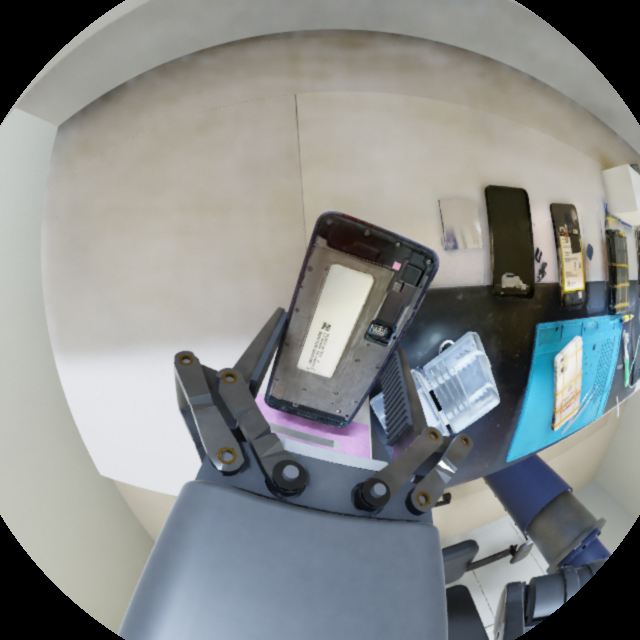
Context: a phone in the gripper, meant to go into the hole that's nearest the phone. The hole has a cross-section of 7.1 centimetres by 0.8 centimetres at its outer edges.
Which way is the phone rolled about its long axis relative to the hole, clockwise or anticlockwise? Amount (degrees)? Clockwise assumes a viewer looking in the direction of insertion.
1° clockwise

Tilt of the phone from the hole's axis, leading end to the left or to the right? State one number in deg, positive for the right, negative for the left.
0

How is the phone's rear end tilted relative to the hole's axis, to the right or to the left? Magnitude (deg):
0°

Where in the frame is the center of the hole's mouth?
[295, 433]

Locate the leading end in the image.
[305, 415]

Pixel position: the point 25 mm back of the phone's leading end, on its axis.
[314, 396]

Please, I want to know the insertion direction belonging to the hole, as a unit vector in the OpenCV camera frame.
[-0.32, 0.83, 0.46]

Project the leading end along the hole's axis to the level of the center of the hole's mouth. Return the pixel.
[297, 432]

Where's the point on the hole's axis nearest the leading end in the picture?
[303, 416]

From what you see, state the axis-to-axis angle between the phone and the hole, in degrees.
1
